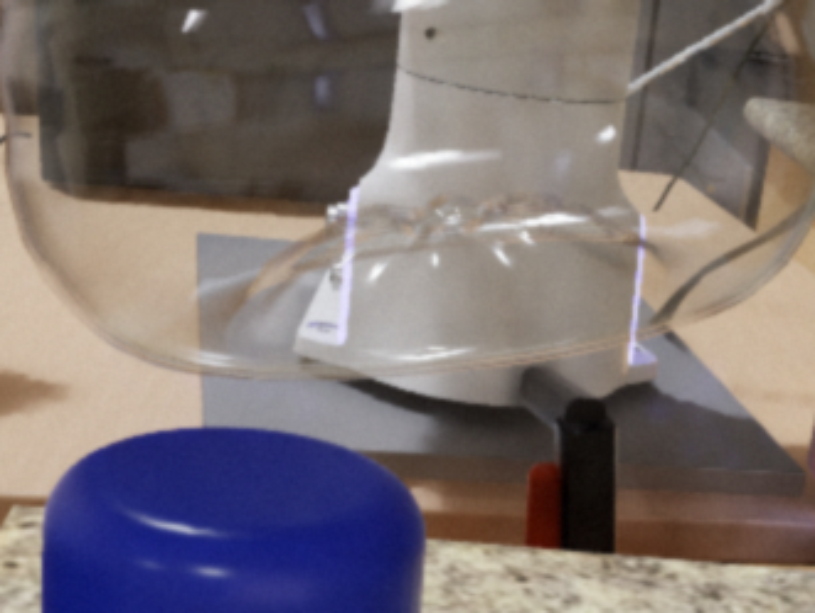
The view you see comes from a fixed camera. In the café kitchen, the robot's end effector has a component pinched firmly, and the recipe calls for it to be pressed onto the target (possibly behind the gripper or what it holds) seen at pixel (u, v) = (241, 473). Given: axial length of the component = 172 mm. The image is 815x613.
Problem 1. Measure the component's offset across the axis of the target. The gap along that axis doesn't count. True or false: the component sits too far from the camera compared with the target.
True

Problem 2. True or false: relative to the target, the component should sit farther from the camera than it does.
False

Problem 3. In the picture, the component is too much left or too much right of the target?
Too much right

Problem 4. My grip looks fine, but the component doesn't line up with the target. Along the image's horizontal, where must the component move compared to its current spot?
To the left of it.

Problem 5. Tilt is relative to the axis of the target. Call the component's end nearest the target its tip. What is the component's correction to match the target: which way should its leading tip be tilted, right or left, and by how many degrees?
Left, 12 degrees
